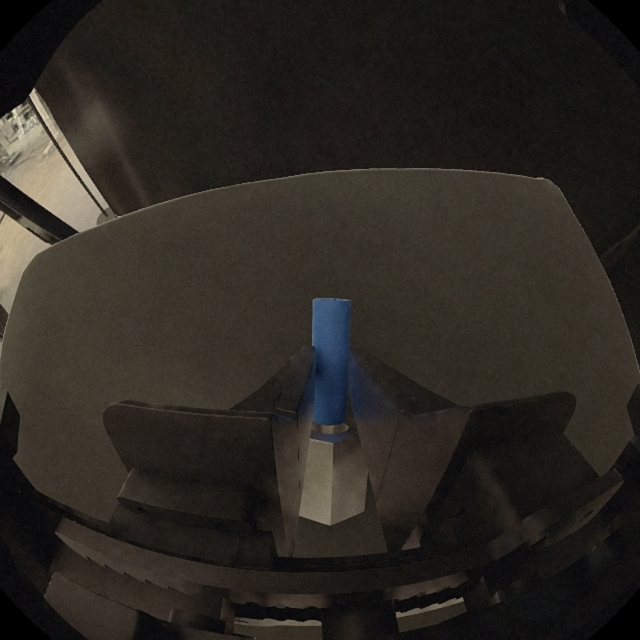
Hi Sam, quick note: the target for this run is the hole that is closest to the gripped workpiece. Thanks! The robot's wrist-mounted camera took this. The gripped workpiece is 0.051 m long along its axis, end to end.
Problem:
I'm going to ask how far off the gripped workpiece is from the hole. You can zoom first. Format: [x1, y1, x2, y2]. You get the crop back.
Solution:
[220, 290, 410, 480]
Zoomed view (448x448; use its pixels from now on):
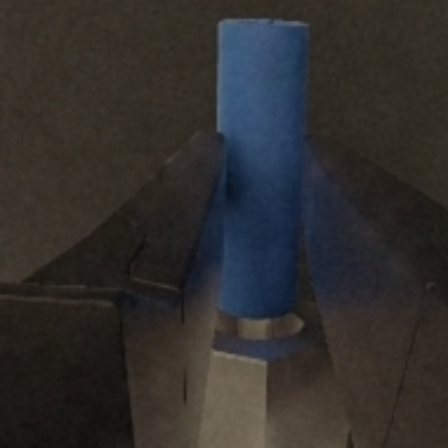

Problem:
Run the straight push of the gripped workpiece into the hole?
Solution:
Not yet. Tilt the gripped workpiece's back end 9.4° away from the camera, pivoting on its leading end. Then guide it straight in.

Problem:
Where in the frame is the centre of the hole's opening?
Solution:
(257, 322)

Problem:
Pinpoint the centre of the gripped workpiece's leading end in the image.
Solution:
(257, 305)

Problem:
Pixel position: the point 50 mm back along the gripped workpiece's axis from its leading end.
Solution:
(264, 24)

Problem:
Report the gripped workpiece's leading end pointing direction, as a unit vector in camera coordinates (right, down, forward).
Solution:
[-0.02, 0.99, 0.15]

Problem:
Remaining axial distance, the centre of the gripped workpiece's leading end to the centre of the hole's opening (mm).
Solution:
2.9 mm

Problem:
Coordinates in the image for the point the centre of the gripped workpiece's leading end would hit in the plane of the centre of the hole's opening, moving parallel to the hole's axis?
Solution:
(256, 321)

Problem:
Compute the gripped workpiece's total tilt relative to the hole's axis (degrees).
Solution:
9.4°

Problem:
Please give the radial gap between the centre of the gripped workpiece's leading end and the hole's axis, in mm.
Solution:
0.7 mm
